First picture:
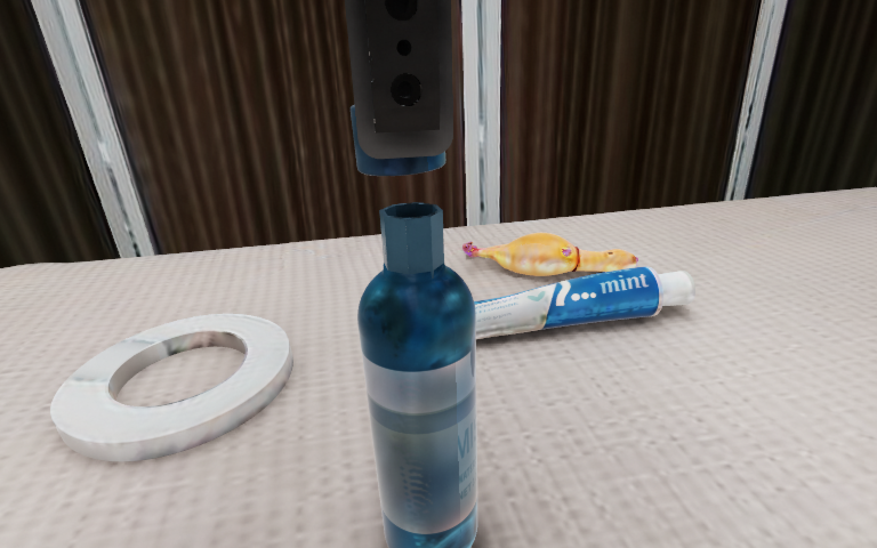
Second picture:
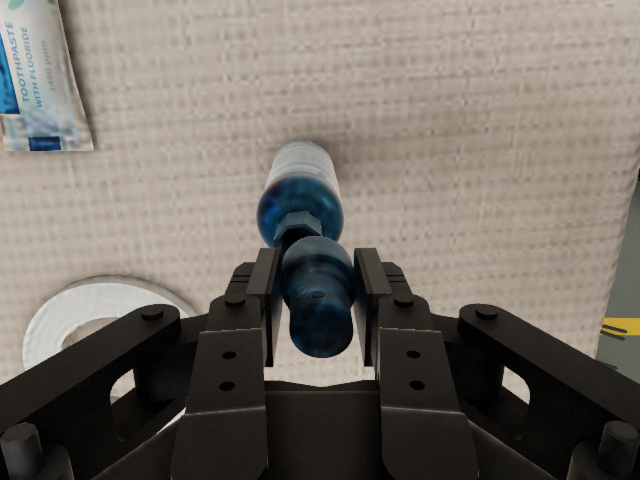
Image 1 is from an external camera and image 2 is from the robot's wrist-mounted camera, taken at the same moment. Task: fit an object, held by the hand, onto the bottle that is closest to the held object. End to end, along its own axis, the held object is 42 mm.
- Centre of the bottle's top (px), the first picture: (410, 210)
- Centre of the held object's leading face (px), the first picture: (402, 167)
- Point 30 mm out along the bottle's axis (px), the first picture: (403, 103)
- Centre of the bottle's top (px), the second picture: (298, 247)
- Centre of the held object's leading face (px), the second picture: (317, 267)
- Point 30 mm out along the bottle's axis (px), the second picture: (295, 281)
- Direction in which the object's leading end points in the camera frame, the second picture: [-0.01, -0.35, 0.93]
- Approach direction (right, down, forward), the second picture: [-0.01, -0.34, 0.94]
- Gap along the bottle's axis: 14.1 mm
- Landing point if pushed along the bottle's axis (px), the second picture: (317, 252)
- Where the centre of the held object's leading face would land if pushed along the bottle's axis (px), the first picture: (405, 217)
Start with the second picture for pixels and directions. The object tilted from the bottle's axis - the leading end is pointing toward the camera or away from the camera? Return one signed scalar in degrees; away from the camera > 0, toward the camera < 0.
-1
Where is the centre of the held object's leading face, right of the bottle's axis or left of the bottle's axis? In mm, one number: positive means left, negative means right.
-7.0
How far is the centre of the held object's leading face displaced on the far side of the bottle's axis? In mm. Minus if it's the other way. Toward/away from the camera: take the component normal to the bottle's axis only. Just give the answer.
1.9
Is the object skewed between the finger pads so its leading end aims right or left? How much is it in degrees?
0 degrees
